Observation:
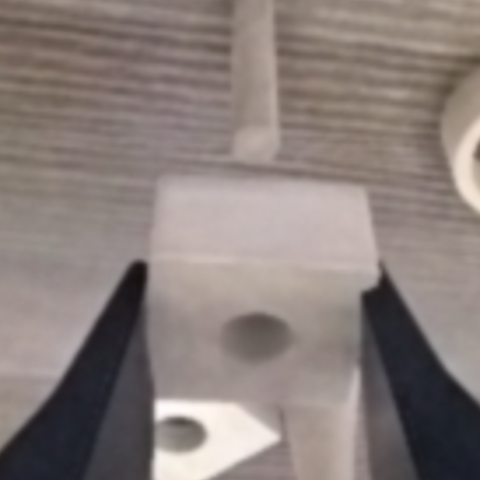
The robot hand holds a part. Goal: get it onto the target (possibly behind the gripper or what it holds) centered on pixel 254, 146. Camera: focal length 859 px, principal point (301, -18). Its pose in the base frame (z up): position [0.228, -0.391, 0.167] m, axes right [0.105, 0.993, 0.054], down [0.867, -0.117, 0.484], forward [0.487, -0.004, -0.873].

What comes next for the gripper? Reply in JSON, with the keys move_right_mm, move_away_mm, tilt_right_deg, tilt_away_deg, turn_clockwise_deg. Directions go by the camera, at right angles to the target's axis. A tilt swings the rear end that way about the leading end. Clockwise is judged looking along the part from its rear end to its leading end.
{"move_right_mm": 0.2, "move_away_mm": 0.4, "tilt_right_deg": -1, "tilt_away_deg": -1, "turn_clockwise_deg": 0}

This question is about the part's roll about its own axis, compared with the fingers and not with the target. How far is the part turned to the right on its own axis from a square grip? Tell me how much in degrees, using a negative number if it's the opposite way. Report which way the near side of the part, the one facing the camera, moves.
10

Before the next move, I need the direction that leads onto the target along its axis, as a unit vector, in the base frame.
[0.00, 0.00, -1.00]

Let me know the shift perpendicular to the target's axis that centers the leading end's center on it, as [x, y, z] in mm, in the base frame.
[0.4, 0.2, 0.0]

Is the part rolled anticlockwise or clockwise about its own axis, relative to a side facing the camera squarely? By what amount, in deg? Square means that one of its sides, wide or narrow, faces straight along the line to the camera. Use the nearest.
8° clockwise

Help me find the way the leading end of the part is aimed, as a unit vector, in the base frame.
[-0.01, -0.01, -1.00]

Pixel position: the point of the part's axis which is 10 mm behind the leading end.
(255, 304)

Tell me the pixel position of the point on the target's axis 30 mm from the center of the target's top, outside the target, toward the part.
(255, 282)

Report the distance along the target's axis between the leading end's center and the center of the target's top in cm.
2.43 cm

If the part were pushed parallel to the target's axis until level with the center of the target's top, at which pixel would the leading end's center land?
(253, 145)

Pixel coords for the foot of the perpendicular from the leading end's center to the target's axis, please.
(255, 251)
